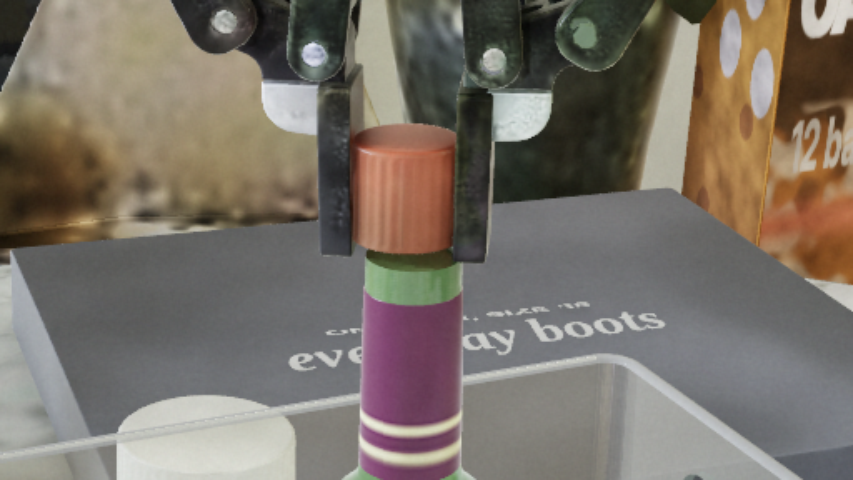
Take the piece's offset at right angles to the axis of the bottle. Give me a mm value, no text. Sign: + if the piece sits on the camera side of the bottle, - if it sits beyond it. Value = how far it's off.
-3.8

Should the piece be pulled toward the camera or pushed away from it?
pulled

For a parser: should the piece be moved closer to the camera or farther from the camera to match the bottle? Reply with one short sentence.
It should be moved closer to the camera.

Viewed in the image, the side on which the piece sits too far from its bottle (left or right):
Left

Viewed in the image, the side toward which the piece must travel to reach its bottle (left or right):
Right
